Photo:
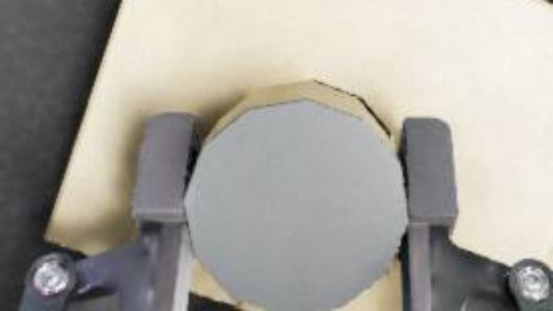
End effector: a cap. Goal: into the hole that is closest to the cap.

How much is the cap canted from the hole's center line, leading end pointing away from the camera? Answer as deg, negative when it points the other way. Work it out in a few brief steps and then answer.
If it were straight, the cap would be seen about 16° from end-on
It's seen about 15° from end-on
Its back end leans 16 - 15 = 1° nearer to the camera, so its leading end points further from the camera
Answer: 1

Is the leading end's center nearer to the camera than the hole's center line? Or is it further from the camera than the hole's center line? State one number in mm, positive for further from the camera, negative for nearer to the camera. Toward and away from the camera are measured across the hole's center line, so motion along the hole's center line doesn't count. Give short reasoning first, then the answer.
Leading end at [299, 175], hole at [303, 176]
Gap along the axis ≈ 9.8 mm
Pushed straight in, it lands at [301, 161]
Its miss has a component of 14.8 px nearer to the camera
Scale that way ≈ 4.99 px/mm
Offset = 14.8 / 4.99 = 3.0 mm
Answer: -3.0

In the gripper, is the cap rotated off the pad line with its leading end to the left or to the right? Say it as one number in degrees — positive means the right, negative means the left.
0
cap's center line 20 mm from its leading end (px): [296, 207]
